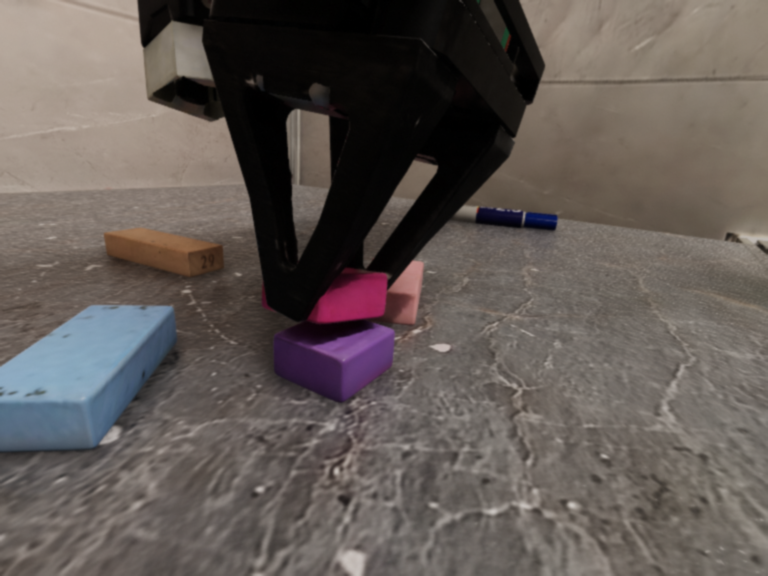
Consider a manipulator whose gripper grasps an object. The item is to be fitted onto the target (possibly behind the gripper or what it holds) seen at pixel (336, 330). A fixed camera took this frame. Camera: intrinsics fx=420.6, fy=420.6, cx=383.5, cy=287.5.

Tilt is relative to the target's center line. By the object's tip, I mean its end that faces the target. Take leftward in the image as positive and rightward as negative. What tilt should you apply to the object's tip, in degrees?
-3°
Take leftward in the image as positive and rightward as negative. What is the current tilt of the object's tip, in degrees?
3°
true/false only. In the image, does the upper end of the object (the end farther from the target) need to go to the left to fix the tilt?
true
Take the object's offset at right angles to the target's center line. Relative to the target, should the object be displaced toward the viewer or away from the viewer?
Toward the viewer
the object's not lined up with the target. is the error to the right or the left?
to the left
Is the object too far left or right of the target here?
left
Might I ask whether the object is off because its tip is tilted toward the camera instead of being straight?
Yes
